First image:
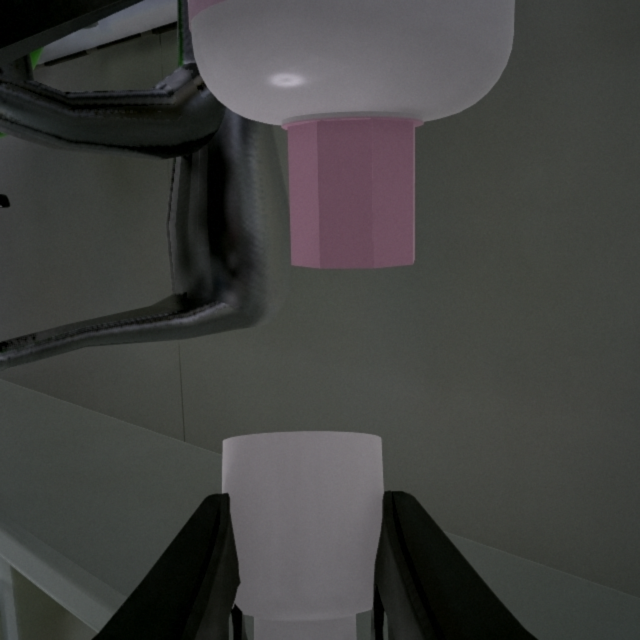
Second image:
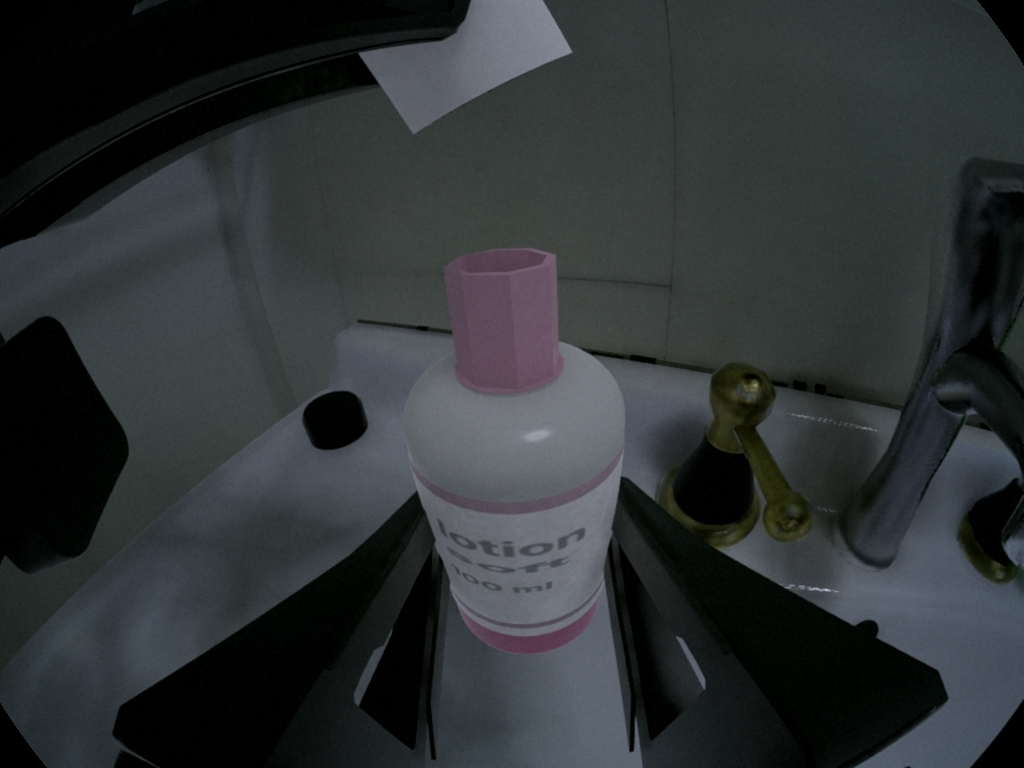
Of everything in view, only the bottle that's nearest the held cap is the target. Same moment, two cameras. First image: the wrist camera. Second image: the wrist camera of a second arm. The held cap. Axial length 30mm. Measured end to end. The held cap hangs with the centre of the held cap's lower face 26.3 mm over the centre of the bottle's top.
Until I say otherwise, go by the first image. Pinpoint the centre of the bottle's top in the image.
x=354, y=262

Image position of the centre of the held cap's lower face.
x=302, y=440

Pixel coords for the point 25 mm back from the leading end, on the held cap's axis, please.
x=305, y=621

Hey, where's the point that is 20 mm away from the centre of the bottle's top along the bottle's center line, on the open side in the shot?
x=356, y=395

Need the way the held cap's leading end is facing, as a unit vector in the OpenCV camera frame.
[-0.02, -0.96, 0.28]

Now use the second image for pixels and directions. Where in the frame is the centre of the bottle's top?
x=499, y=259

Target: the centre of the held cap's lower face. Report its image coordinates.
x=491, y=90

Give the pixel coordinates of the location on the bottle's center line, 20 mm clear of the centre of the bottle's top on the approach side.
x=488, y=138

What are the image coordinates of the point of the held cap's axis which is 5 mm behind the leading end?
x=472, y=59

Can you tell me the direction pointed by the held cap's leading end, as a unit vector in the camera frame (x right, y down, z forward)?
[0.47, 0.66, 0.58]

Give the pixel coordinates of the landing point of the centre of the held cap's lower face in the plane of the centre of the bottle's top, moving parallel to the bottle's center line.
x=506, y=273

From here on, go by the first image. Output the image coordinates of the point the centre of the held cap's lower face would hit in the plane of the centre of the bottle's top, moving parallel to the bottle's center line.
x=297, y=265

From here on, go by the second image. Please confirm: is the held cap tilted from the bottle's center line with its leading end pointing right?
yes

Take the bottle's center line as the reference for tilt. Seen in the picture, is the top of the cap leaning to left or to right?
left

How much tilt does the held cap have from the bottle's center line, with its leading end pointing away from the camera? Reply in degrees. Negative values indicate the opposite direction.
9

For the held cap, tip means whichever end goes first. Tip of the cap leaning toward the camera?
No

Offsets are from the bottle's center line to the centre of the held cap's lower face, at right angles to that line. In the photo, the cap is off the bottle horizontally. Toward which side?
The right side

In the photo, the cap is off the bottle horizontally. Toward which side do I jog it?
The left side

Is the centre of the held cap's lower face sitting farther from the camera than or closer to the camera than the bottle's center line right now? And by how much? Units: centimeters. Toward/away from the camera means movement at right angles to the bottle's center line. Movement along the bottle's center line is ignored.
closer, 0.85 cm

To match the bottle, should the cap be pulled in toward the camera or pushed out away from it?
Pushed out
